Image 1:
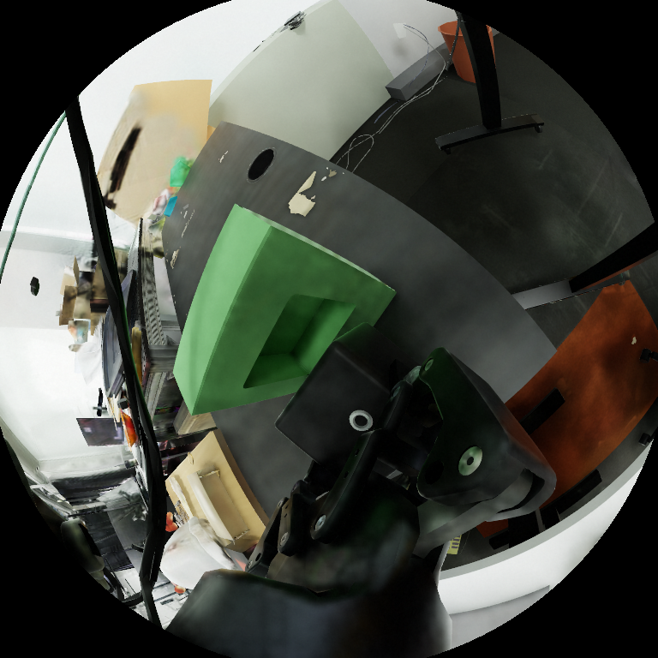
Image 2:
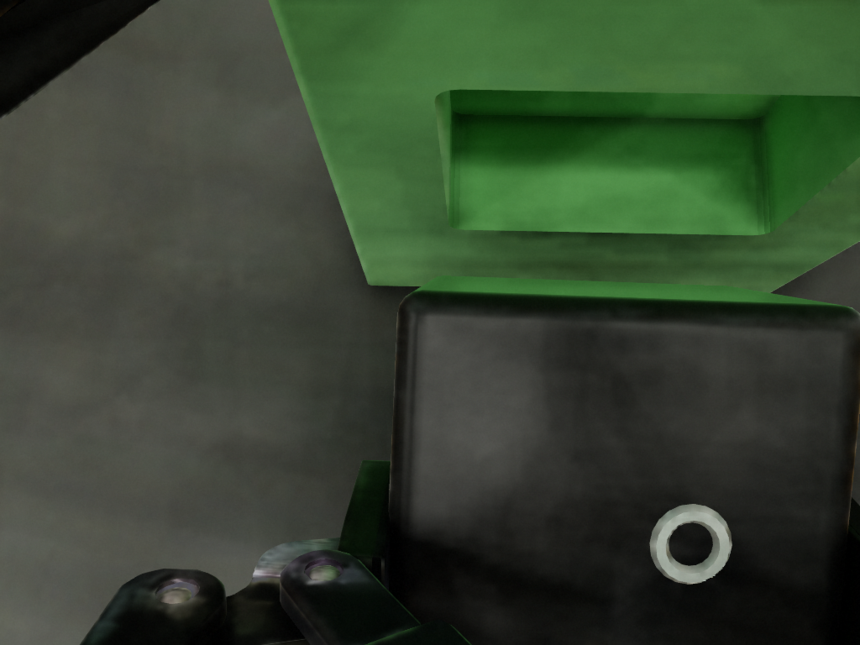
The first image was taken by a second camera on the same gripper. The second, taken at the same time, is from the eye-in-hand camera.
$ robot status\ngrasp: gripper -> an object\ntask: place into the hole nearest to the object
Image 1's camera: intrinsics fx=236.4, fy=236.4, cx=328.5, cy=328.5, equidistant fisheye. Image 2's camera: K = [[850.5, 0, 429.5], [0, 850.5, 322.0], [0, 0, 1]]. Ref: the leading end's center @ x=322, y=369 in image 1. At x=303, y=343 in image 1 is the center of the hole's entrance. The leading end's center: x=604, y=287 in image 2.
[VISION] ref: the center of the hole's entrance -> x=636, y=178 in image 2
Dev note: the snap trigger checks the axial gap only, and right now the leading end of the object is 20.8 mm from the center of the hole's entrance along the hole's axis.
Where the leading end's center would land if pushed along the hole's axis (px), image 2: x=602, y=186
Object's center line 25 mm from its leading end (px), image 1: x=350, y=391
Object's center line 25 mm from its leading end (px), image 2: x=597, y=413
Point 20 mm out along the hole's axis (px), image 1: x=321, y=362
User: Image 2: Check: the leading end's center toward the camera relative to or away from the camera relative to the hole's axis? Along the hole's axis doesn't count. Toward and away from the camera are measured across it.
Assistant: Away
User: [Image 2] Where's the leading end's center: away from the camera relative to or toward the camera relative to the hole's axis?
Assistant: Away
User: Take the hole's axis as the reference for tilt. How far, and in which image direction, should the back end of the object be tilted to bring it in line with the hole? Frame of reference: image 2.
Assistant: 4° to the right
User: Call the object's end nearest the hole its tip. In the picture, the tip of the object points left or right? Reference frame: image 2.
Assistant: right
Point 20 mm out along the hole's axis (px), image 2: x=638, y=278
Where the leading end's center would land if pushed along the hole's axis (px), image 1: x=303, y=349
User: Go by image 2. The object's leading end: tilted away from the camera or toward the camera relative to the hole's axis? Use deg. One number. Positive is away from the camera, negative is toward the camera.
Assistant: -16
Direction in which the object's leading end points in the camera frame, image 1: [-0.77, -0.60, 0.20]
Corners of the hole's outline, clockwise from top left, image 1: x=294, y=288, x=356, y=304, x=308, y=376, x=241, y=388
